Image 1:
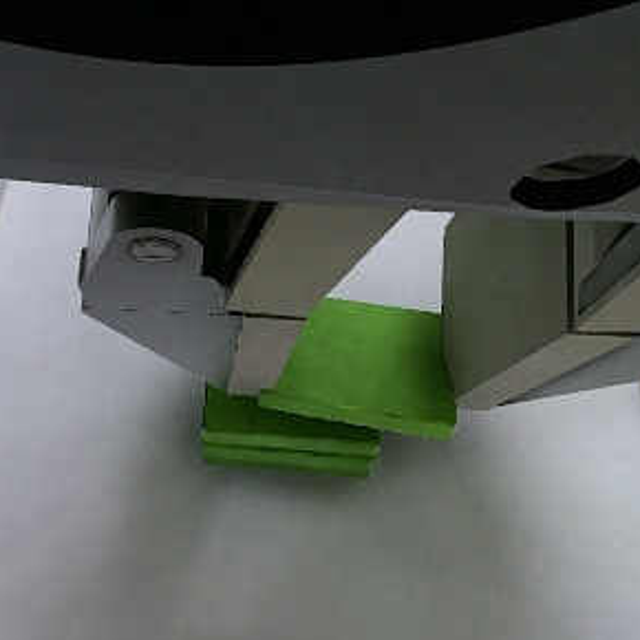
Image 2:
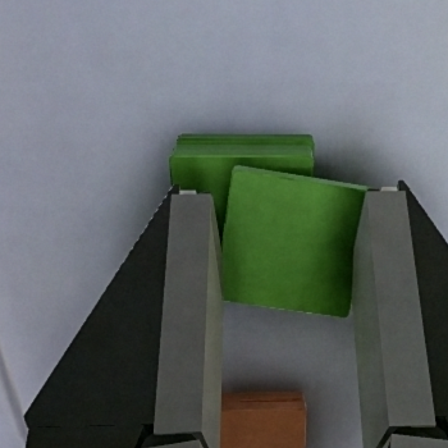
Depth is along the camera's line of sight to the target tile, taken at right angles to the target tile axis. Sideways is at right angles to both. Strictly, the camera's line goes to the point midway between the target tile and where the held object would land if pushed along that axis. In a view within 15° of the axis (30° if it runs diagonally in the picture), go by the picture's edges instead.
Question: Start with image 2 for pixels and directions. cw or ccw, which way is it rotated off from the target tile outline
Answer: cw

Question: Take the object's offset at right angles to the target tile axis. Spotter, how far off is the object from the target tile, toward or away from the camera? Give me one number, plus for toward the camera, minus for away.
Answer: -2 mm

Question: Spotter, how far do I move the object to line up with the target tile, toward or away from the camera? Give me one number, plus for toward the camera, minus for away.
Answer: +2 mm

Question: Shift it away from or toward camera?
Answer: Toward

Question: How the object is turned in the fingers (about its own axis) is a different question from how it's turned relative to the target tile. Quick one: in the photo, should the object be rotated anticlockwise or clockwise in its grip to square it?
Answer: It should be rotated anticlockwise in its grip.

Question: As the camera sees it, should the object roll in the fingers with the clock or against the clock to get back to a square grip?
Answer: against the clock

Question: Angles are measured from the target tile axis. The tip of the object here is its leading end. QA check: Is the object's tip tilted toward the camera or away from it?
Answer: The tip is tilted 6° away from the camera.

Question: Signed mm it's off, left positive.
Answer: -9 mm

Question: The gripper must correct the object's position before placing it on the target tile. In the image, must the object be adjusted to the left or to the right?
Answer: To the left

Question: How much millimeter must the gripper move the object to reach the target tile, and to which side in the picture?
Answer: 9 mm to the left
